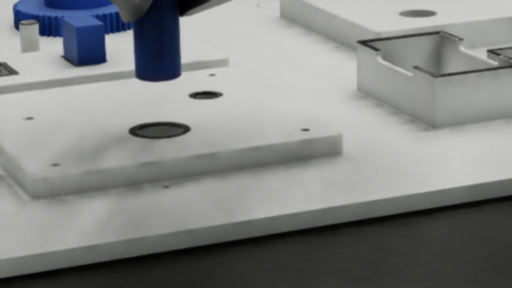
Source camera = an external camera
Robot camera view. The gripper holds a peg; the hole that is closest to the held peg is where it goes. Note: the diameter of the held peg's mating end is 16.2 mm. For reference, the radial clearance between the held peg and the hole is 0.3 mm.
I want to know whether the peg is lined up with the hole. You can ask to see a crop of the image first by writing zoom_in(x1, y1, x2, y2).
zoom_in(70, 0, 270, 200)
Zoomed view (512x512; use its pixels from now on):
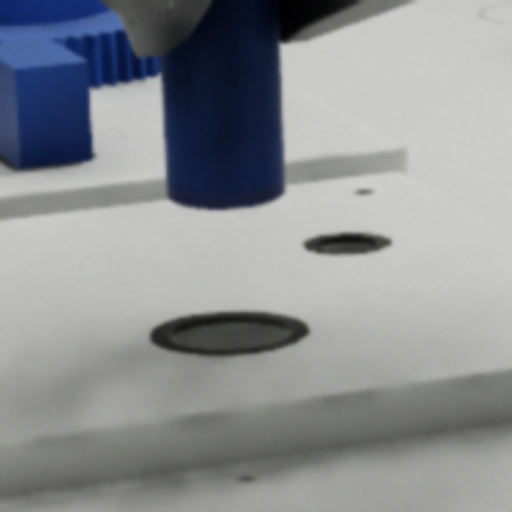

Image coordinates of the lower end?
(226, 195)

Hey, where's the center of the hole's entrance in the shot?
(230, 333)

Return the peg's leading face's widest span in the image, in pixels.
119

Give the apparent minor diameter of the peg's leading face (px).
29

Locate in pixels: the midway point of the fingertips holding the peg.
(204, 26)

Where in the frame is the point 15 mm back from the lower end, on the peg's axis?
(221, 88)

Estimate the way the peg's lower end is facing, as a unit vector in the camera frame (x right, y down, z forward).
[0.03, 0.96, 0.28]

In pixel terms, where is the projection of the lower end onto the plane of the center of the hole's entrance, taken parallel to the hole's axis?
(232, 332)

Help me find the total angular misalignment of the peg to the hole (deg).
0
